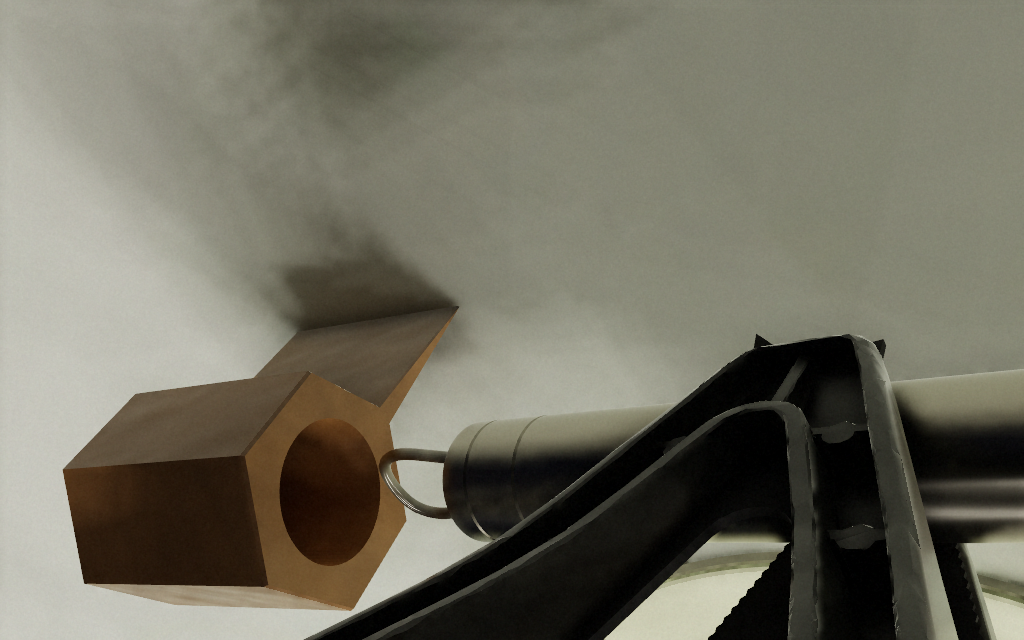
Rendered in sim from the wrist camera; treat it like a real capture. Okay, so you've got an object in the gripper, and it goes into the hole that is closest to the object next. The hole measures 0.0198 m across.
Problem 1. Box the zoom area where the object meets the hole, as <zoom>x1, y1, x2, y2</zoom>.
<zoom>100, 100, 640, 640</zoom>
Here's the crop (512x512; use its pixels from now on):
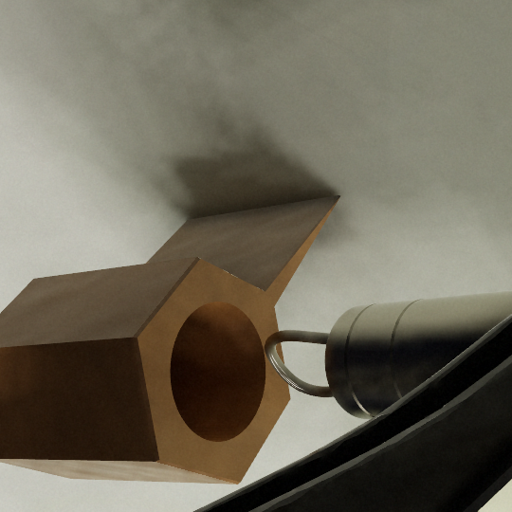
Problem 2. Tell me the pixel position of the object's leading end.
(274, 365)
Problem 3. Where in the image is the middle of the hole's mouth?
(220, 370)
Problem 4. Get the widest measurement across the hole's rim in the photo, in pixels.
140 px
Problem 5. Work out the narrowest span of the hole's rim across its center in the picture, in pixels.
95 px
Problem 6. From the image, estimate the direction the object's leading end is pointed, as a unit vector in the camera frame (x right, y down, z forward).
[-0.76, 0.14, 0.63]
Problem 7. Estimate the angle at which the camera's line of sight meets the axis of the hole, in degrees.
47°
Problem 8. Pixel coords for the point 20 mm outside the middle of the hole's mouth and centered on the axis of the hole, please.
(333, 365)
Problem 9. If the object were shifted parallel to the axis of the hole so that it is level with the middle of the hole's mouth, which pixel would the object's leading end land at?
(248, 367)
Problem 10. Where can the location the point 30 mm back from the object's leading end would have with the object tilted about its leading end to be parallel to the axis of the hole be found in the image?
(454, 356)
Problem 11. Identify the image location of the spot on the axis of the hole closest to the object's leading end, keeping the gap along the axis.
(247, 369)
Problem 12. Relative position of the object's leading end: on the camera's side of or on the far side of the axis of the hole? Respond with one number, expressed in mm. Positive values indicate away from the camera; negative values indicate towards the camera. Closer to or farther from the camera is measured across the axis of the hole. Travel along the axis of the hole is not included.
6.0
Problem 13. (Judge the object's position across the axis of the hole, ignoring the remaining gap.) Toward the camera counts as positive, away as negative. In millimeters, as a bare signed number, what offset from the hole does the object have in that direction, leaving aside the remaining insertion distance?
-6.0
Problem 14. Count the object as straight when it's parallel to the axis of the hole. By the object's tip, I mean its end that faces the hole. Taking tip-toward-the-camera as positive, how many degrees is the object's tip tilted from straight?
-7 degrees
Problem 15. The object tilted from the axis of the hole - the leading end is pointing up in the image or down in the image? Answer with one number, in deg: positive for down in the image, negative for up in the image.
0
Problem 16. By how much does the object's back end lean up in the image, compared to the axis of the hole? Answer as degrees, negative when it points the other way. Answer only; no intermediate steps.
0
